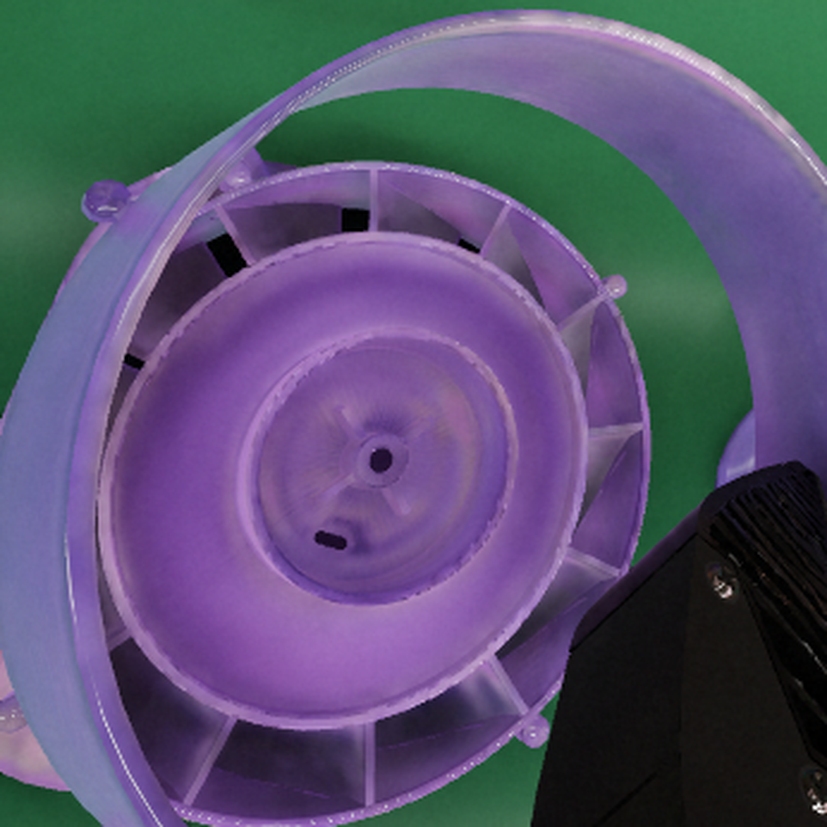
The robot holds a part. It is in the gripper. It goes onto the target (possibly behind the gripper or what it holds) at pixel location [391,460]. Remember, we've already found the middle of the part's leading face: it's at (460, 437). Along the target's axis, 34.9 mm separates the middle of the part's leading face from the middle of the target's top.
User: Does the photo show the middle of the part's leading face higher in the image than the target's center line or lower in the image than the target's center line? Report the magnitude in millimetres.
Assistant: higher, 3.6 mm
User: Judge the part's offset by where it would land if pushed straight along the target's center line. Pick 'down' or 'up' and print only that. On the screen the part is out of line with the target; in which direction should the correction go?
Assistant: down
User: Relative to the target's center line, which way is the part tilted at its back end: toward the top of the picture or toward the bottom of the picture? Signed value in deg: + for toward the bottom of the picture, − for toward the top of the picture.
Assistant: -1
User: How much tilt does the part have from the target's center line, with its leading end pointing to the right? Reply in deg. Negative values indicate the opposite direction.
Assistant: -6
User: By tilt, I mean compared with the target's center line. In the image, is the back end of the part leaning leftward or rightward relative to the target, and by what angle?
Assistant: Rightward, 6°
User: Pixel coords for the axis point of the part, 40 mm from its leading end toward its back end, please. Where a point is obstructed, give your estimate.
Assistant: (570, 430)
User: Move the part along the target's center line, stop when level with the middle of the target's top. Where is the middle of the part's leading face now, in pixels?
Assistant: (411, 440)
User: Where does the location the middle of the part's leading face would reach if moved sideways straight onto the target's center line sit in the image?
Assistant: (438, 460)
